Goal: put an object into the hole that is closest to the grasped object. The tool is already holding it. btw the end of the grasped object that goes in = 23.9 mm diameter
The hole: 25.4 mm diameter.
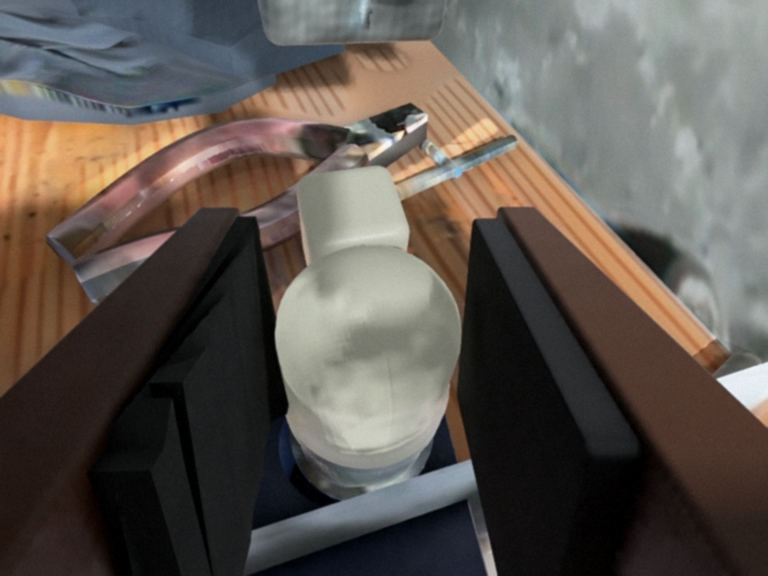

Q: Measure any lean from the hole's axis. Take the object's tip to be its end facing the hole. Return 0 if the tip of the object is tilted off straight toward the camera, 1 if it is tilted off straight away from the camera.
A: 1
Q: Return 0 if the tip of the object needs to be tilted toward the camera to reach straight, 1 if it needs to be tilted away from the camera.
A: 0
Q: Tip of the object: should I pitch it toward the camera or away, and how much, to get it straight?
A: Toward, 9°
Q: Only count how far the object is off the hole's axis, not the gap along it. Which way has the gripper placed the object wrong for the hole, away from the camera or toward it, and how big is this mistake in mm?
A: Toward the camera, 1.6 mm.
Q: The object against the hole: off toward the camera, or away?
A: toward the camera
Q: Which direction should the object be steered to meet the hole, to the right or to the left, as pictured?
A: It should be steered to the left.
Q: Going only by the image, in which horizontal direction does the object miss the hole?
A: Rightward
